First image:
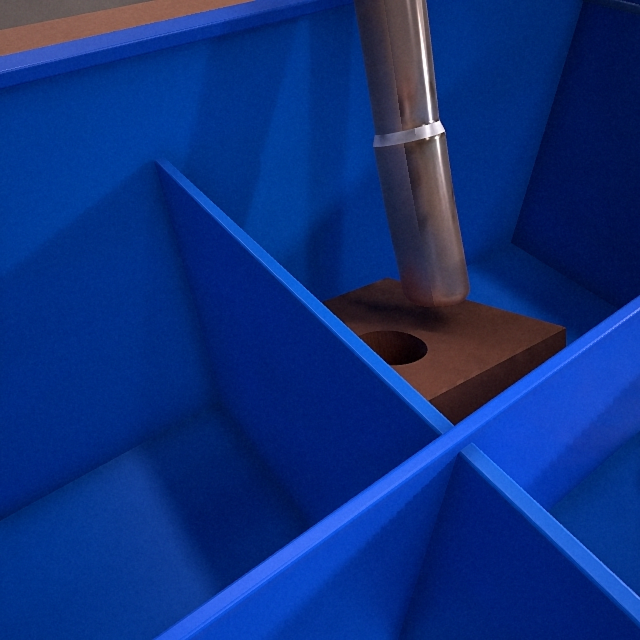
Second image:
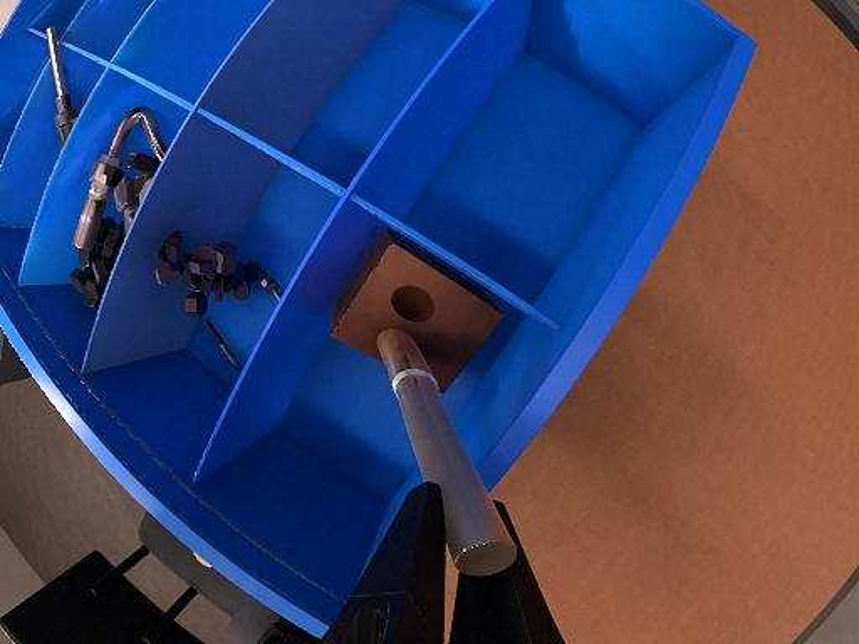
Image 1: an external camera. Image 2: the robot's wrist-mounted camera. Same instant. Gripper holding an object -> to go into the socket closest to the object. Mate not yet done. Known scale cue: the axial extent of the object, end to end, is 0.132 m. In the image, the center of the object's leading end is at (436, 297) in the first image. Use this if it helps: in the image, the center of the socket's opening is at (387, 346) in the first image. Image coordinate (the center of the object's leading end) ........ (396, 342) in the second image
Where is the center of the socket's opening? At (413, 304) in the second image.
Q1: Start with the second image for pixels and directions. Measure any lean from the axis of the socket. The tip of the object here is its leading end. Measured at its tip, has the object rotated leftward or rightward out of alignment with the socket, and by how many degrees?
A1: Leftward, 4°
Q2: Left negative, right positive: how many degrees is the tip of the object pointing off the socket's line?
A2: -4°
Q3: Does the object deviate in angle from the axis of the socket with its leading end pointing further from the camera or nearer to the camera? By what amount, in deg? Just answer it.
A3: Further, 1°
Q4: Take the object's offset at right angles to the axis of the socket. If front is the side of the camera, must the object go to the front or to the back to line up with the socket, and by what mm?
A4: To the front, 14.6 mm.
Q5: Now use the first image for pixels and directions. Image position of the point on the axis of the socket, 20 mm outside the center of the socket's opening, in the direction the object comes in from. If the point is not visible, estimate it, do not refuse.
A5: (377, 277)
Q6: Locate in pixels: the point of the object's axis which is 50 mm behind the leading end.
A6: (406, 113)
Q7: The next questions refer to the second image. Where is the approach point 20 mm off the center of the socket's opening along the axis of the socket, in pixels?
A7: (419, 319)
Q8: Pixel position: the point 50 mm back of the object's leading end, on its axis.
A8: (416, 393)
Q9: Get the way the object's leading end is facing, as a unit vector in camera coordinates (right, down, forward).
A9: [-0.24, -0.37, 0.90]
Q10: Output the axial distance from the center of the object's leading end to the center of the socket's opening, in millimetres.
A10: 7.1 mm
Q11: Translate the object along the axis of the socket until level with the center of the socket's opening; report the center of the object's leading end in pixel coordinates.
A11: (394, 336)
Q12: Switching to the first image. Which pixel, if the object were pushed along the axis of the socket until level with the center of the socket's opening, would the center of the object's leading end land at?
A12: (438, 320)
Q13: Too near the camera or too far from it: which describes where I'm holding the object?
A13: Too far from it.
